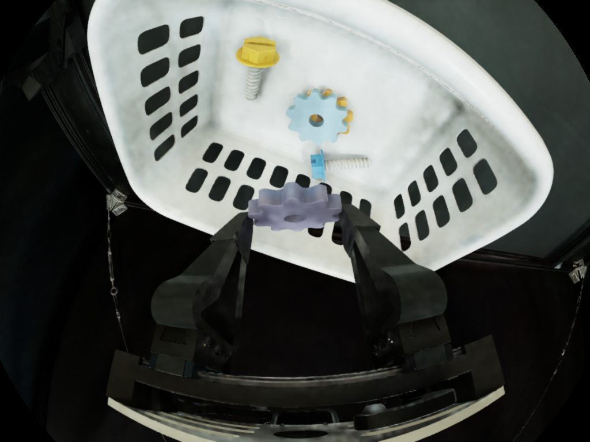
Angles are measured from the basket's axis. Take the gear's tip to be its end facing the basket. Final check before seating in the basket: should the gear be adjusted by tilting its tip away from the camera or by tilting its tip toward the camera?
It should be adjusted by tilting its tip 12.2° away from the camera.
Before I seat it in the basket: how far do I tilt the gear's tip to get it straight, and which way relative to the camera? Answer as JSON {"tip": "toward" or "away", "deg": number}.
{"tip": "away", "deg": 12.2}
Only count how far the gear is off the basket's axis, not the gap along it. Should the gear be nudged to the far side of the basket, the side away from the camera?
No
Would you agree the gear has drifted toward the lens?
No
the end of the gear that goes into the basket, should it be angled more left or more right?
right
